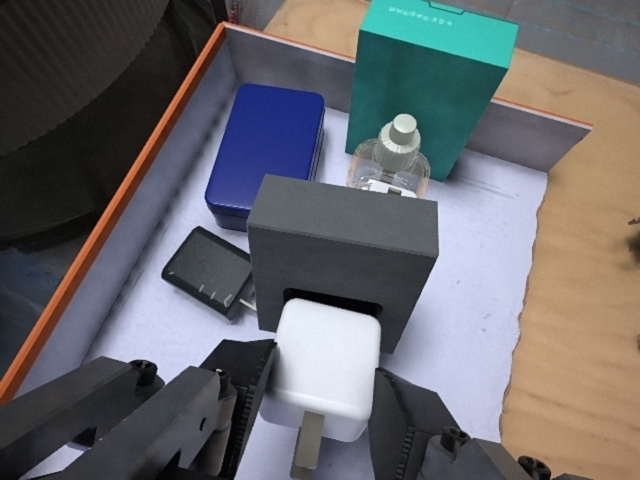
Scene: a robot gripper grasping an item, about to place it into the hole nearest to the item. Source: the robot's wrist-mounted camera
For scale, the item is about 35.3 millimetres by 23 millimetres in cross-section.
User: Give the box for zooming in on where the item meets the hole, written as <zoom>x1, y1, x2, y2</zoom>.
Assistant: <zoom>110, 160, 430, 480</zoom>
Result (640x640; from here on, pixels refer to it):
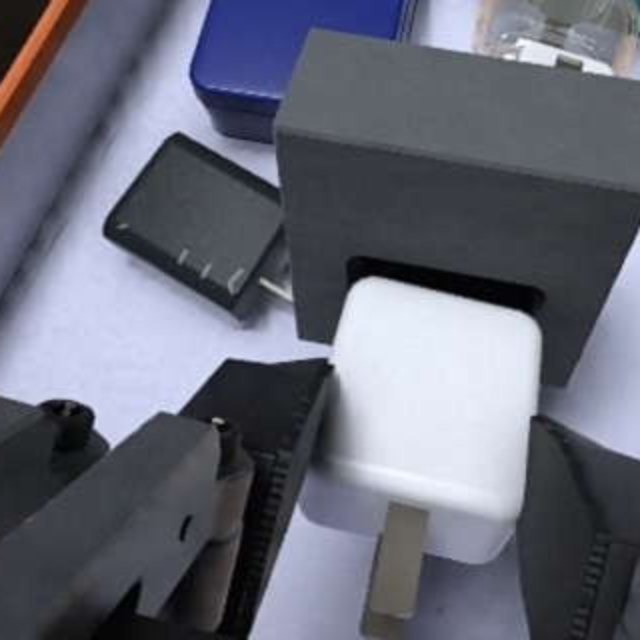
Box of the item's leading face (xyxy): [352, 267, 537, 372]
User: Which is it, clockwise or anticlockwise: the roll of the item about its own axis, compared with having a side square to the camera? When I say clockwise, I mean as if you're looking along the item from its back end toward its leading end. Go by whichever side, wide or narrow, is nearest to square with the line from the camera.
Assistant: Clockwise
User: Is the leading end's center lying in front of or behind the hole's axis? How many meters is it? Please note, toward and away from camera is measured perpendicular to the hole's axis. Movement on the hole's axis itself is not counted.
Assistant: 0.000 m
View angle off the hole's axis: 59.8 degrees
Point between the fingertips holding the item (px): (424, 400)
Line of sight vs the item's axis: 54.7 degrees
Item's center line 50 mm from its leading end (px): (387, 608)
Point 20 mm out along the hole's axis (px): (424, 404)
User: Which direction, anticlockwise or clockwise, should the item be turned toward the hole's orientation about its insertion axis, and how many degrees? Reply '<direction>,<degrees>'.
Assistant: anticlockwise,4.9
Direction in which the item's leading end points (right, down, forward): [0.17, -0.67, 0.72]
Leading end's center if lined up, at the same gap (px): (438, 321)
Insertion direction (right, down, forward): [0.17, -0.75, 0.64]
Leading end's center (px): (440, 322)
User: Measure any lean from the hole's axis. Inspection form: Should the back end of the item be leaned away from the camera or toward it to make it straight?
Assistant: The back end should be leaned 6.2° away from the camera.
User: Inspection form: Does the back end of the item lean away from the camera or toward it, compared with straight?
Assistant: The back end leans 6.2° toward the camera.
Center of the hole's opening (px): (441, 305)
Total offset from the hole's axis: 0.000 m
